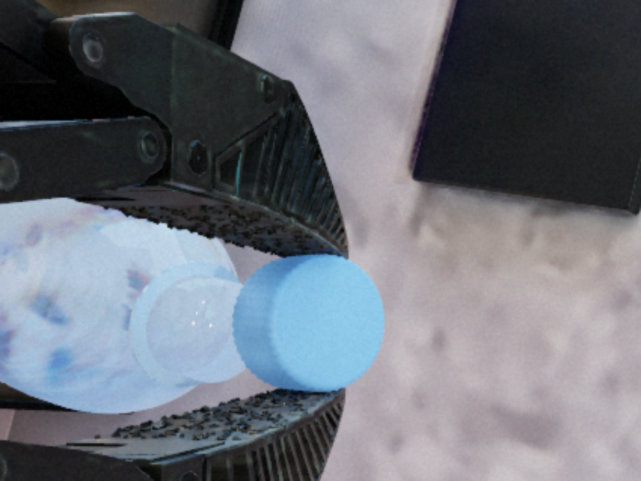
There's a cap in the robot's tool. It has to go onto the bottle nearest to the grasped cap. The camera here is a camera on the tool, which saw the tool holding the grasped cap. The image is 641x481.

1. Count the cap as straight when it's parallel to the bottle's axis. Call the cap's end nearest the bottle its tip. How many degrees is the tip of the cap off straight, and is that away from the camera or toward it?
9°, away from the camera
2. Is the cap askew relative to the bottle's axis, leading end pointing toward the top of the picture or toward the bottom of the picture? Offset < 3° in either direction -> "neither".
down
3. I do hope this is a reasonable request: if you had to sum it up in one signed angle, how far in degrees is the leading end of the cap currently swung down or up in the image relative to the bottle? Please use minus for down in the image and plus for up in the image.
-9°
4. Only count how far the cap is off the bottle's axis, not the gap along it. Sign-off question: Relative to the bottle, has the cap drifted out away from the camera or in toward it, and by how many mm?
In toward the camera, 2 mm
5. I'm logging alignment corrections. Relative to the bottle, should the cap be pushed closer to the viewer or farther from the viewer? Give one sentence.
It should be pushed farther from the viewer.
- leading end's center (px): (294, 322)
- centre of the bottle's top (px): (221, 332)
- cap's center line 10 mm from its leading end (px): (321, 322)
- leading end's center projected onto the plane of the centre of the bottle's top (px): (222, 303)
